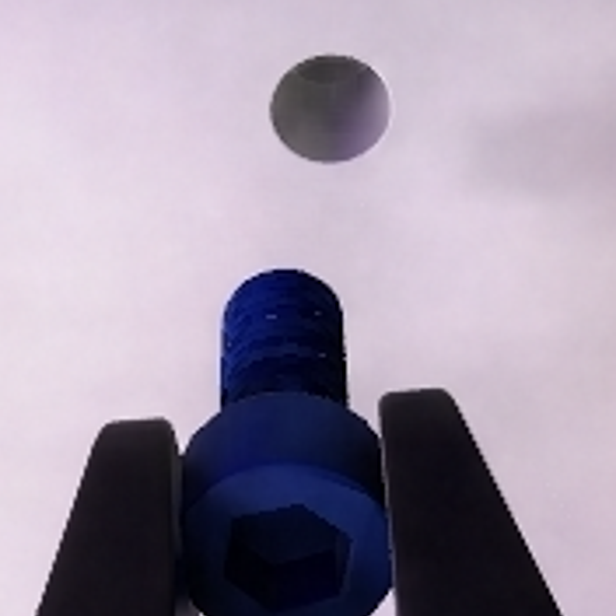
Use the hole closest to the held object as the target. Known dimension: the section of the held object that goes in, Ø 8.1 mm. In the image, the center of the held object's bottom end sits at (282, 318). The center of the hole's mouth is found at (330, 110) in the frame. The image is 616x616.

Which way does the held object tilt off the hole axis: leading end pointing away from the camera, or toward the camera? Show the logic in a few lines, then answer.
If it were straight, the held object would be seen about 32° from end-on
It's seen about 28° from end-on
Its back end leans 32 - 28 = 4° toward the camera, so its leading end points away from the camera
Final answer: Away
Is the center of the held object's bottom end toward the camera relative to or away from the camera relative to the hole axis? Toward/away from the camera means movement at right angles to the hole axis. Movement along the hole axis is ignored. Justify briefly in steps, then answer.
Leading end at (282, 318), hole at (330, 110)
Gap along the axis ≈ 25.8 mm
Pushed straight in, it lands at (283, 140)
Its miss has a component of 28.7 px away from the camera
Scale that way ≈ 11.67 px/mm
Offset = 28.7 / 11.67 = 2.5 mm
Final answer: Away
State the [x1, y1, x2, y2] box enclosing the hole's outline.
[272, 56, 389, 162]
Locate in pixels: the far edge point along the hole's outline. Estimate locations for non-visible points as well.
(331, 162)
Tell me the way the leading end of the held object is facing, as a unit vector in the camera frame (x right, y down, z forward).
[0.05, -0.51, 0.86]
